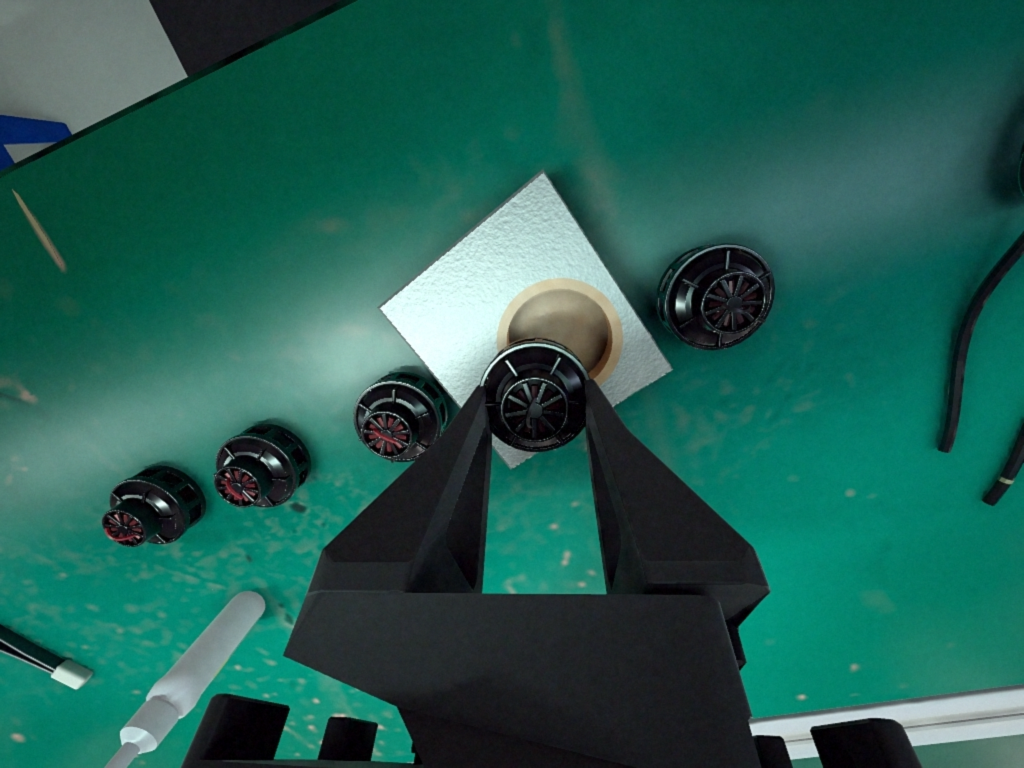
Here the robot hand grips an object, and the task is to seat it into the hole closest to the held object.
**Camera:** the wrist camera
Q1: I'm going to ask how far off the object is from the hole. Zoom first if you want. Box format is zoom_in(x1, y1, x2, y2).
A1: zoom_in(380, 220, 690, 530)
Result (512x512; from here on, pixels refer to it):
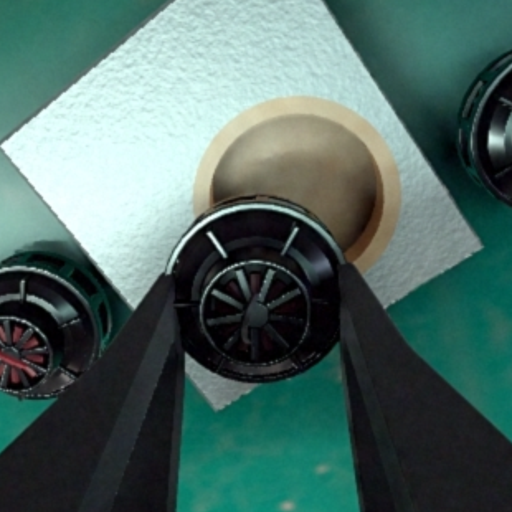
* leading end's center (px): (257, 278)
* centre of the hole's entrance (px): (295, 202)
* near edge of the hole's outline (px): (292, 113)
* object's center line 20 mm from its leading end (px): (256, 305)
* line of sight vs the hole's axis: 13.3°

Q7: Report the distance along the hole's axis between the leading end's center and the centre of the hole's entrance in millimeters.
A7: Can't tell exactly when looking along the axis: about 0 to 9 mm. A look from the side would help.
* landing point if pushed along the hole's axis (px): (257, 269)

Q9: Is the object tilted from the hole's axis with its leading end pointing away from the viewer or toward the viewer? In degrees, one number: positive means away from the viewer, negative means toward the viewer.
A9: 4.2

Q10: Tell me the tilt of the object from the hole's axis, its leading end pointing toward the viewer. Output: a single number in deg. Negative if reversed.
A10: -4.2

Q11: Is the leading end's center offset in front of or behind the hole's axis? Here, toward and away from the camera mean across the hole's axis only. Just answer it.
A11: behind

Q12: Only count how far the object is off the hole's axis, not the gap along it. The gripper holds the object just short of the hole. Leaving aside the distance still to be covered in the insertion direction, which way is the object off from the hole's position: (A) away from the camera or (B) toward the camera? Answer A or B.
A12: A
